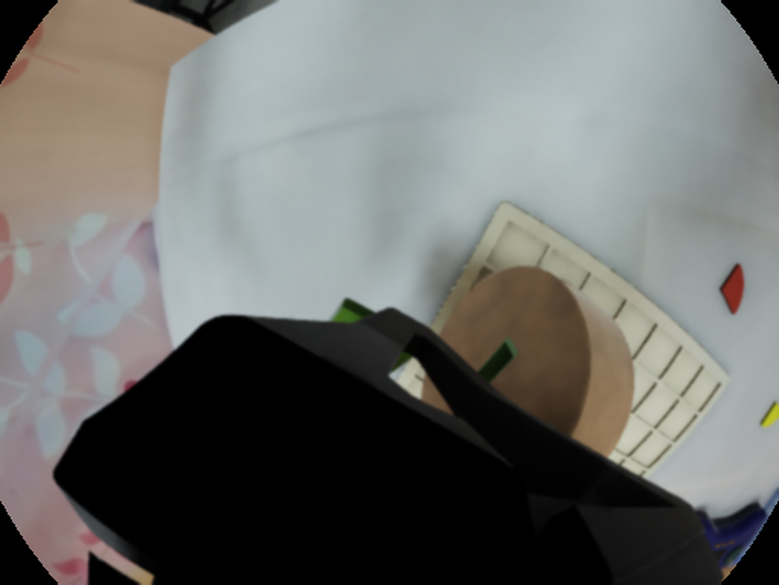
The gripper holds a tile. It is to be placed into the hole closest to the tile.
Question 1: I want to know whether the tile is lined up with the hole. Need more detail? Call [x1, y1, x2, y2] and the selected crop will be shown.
[350, 270, 590, 510]
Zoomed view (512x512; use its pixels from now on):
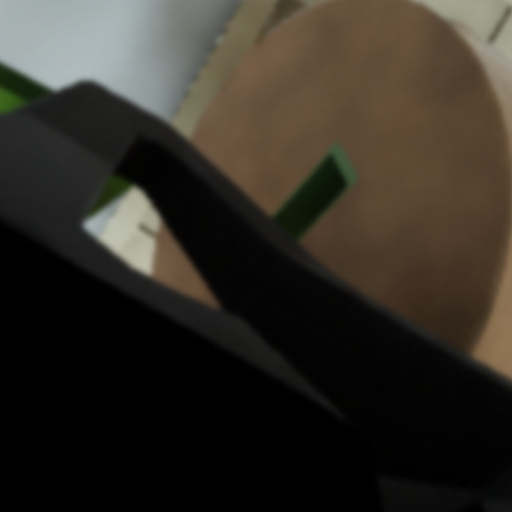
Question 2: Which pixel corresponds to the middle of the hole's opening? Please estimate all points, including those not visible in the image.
[284, 229]
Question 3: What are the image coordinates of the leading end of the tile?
[107, 196]
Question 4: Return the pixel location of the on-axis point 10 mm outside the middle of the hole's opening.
[237, 215]
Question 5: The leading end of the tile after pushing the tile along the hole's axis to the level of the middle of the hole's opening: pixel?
[278, 244]
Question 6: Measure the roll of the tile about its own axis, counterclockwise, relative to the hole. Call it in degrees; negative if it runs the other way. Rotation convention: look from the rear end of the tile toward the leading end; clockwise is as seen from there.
-15.0
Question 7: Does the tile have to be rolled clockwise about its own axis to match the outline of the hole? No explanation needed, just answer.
No
